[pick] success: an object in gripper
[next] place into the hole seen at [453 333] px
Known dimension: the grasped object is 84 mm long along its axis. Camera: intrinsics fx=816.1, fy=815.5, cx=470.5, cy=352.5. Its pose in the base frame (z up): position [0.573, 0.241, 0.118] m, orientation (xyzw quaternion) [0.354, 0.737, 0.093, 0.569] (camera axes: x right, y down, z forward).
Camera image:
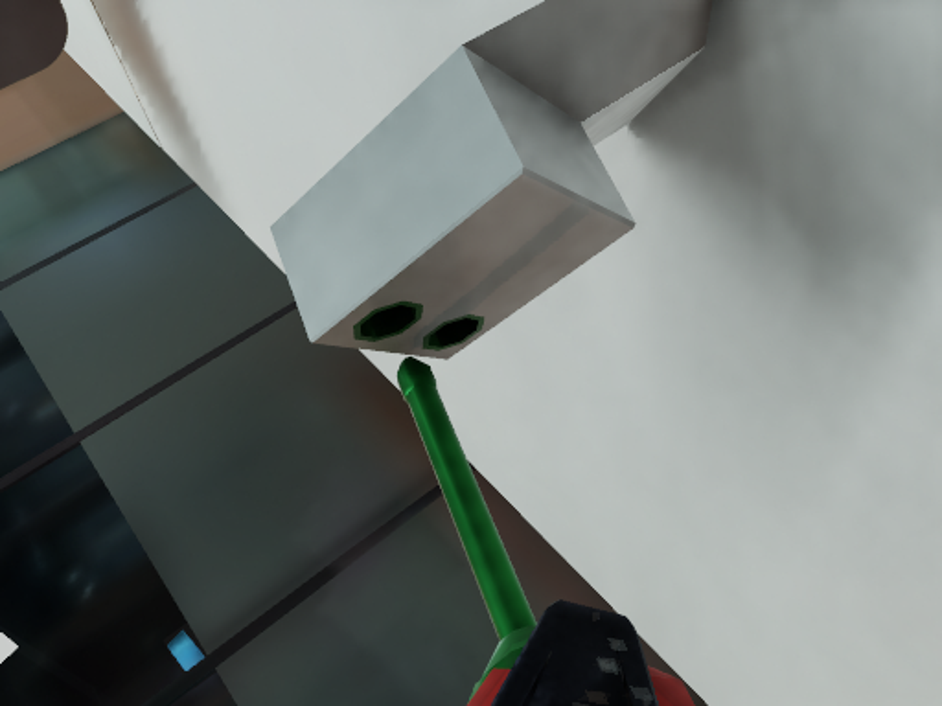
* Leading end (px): (408, 361)
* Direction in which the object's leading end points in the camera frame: [-0.32, -0.66, 0.68]
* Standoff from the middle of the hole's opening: 0.002 m
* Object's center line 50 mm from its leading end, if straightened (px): (518, 636)
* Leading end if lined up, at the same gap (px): (457, 341)
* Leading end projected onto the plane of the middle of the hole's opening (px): (404, 352)
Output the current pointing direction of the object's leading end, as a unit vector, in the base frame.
[0.37, -0.87, -0.34]
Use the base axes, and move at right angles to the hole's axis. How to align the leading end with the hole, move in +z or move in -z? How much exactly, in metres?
-z, 0.009 m
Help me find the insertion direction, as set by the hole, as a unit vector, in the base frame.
[0.00, -0.96, -0.30]
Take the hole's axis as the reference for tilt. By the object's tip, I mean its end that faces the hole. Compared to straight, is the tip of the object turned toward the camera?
No
